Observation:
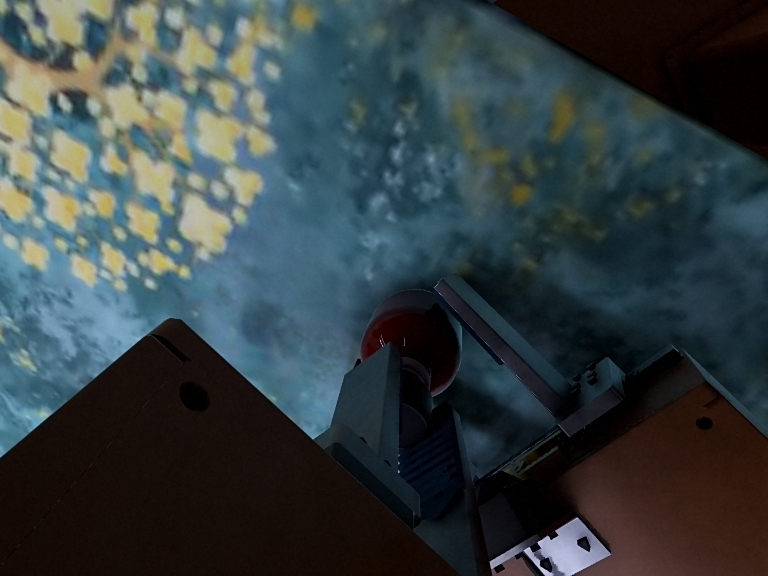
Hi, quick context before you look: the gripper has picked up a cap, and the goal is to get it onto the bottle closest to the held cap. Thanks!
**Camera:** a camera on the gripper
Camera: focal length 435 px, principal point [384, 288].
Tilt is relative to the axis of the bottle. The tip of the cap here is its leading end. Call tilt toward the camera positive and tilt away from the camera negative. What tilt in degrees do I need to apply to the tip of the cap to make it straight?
-6°
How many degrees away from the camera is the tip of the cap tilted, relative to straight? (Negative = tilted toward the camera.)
-6°
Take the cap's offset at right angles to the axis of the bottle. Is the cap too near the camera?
No
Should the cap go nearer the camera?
Yes
